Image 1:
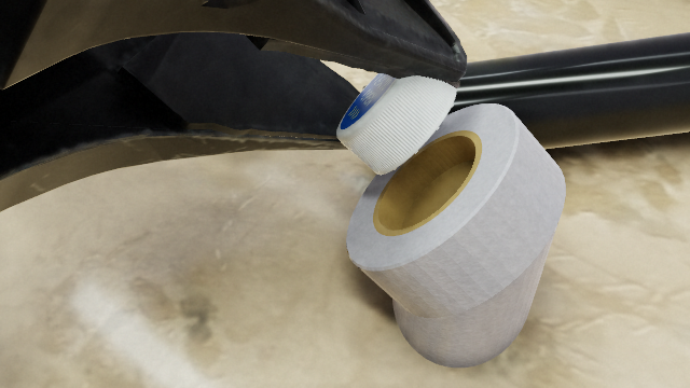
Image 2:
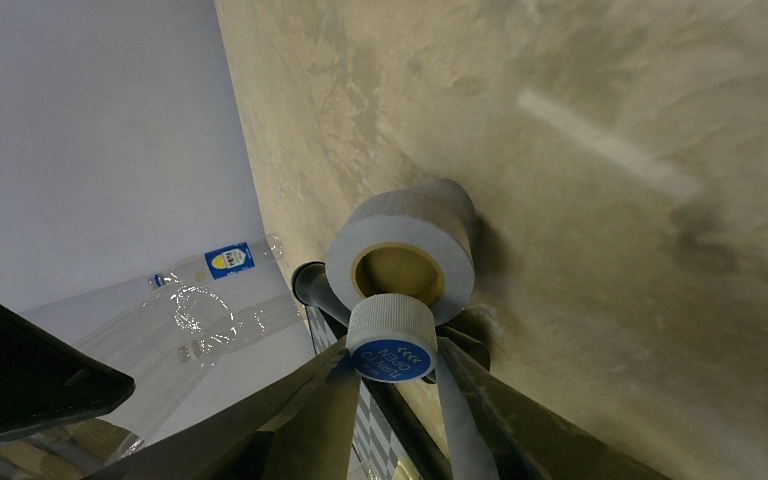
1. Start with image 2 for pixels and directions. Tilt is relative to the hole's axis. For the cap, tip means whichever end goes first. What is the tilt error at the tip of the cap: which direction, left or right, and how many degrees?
Left, 8.2°
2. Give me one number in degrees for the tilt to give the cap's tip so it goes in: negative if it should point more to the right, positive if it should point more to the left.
-8.2°
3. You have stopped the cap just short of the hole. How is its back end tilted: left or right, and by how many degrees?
Right, 8.2°
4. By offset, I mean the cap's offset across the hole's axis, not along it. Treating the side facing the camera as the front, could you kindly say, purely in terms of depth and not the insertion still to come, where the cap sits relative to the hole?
Behind it
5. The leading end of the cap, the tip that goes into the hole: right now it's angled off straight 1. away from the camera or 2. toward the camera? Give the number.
2
